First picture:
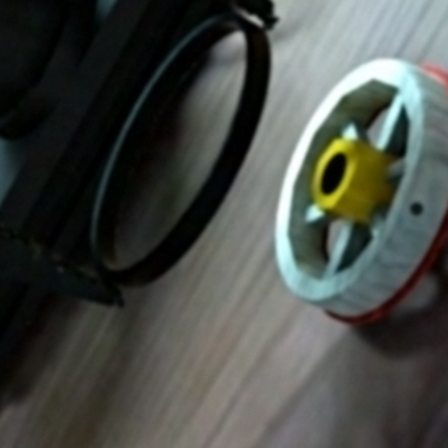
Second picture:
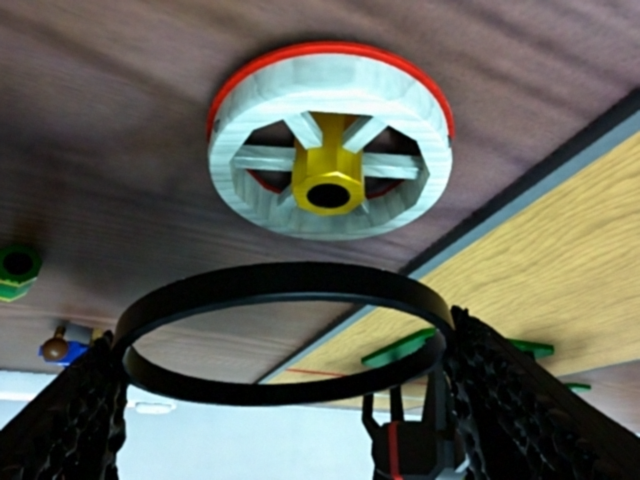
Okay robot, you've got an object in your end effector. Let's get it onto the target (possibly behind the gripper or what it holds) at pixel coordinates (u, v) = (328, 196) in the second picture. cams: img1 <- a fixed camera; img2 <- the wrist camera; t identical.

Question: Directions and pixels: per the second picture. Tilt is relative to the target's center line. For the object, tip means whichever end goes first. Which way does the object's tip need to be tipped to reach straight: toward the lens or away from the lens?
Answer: Toward the lens, by 5°.

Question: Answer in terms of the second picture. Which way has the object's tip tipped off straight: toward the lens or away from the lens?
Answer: Away from the lens, by 5°.

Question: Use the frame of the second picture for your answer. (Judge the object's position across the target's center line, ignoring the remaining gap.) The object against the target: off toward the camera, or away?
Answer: away

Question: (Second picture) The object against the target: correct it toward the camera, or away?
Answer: toward the camera

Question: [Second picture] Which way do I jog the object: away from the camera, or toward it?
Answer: toward

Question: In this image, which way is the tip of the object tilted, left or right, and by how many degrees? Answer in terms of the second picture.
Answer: Left, 5 degrees

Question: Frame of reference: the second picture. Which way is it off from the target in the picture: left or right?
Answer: Left

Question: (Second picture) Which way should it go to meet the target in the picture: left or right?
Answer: Right

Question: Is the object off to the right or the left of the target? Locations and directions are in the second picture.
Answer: It's off to the left.
